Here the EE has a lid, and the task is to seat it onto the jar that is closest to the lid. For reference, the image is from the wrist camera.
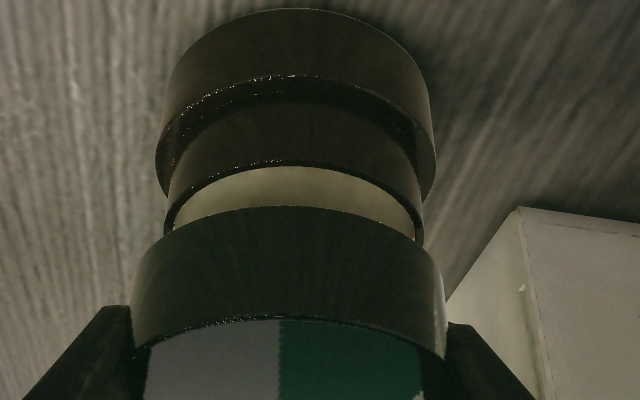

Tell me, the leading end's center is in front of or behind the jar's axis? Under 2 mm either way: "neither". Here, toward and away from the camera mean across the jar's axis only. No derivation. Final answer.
neither
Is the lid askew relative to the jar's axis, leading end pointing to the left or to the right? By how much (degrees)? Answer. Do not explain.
0 deg
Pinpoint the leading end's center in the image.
(289, 297)
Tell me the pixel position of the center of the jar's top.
(294, 244)
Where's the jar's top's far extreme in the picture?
(292, 310)
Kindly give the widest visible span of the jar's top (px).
263
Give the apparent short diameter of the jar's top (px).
149
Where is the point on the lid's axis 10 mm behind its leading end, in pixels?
(287, 359)
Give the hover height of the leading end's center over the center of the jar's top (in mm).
9.0
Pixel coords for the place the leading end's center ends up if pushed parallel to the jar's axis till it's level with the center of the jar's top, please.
(290, 246)
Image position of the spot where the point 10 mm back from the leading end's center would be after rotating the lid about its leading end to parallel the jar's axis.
(287, 359)
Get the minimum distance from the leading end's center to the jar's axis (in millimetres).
0.7
